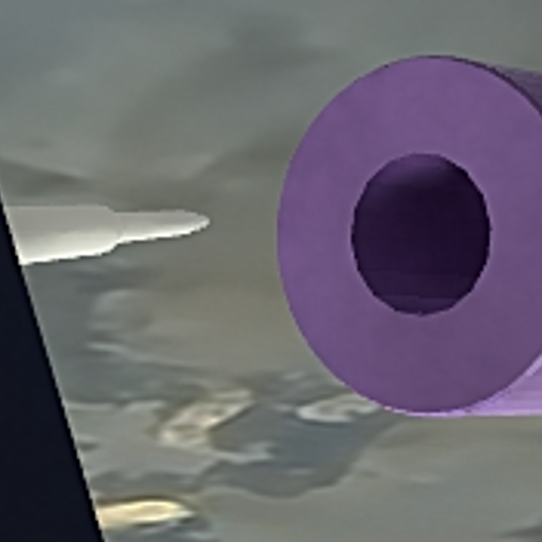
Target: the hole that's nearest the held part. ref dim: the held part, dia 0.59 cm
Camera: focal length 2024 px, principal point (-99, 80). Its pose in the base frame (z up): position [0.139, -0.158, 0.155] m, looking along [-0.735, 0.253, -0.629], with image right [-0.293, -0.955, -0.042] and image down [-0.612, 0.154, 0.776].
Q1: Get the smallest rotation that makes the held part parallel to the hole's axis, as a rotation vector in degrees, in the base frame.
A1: [-1, 4, -5]
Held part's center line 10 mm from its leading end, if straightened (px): (107, 213)
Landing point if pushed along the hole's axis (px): (362, 232)

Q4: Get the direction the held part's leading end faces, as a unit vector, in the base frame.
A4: [-0.68, -0.59, -0.44]
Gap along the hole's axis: 18.3 mm
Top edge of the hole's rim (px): (423, 152)

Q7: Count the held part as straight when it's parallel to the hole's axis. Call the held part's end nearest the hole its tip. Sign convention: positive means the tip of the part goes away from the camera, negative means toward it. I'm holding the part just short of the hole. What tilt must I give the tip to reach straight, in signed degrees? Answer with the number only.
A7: 2.7

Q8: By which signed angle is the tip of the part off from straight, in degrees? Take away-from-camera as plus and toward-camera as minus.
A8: -2.7°
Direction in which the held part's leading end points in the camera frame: [0.78, -0.01, 0.63]

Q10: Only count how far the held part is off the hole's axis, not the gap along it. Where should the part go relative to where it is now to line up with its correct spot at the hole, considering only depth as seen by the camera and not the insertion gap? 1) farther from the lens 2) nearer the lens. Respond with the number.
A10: 2

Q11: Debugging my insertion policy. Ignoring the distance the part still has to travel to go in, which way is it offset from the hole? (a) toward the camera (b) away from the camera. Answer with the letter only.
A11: b

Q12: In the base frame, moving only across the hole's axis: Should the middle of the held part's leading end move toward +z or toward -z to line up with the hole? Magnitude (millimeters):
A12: 2.1 mm +z
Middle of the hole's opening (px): (418, 234)
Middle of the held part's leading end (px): (205, 220)
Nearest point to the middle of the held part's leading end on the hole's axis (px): (262, 222)
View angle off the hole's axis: 33.9°
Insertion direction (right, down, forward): [0.74, 0.09, 0.66]
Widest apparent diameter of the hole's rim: 163 px
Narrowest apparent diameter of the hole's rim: 138 px

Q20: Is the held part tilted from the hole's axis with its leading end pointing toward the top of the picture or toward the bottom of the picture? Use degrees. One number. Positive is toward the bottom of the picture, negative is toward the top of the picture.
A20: -6.0

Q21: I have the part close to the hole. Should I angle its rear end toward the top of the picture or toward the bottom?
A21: Top
